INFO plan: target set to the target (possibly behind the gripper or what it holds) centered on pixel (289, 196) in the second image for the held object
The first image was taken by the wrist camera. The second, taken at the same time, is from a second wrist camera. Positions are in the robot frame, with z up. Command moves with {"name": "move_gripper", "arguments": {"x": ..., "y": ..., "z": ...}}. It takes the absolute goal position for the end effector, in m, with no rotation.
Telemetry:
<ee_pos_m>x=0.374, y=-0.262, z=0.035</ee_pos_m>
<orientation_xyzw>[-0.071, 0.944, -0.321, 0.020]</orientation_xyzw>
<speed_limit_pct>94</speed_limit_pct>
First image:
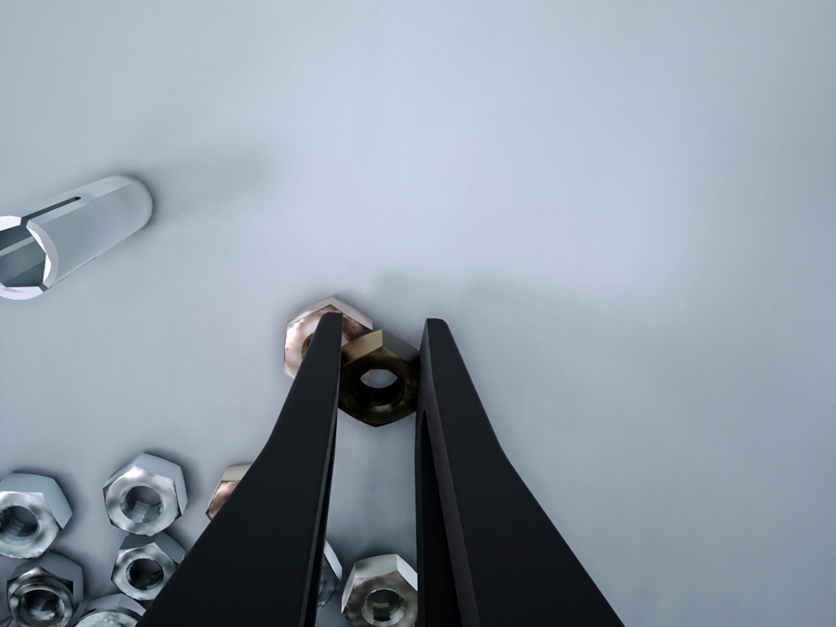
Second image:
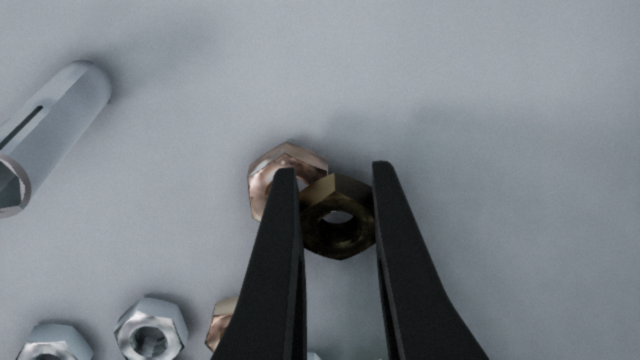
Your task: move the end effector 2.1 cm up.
{"name": "move_gripper", "arguments": {"x": 0.374, "y": -0.262, "z": 0.056}}
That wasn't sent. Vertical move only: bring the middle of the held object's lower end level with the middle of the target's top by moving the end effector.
{"name": "move_gripper", "arguments": {"x": 0.374, "y": -0.262, "z": 0.032}}
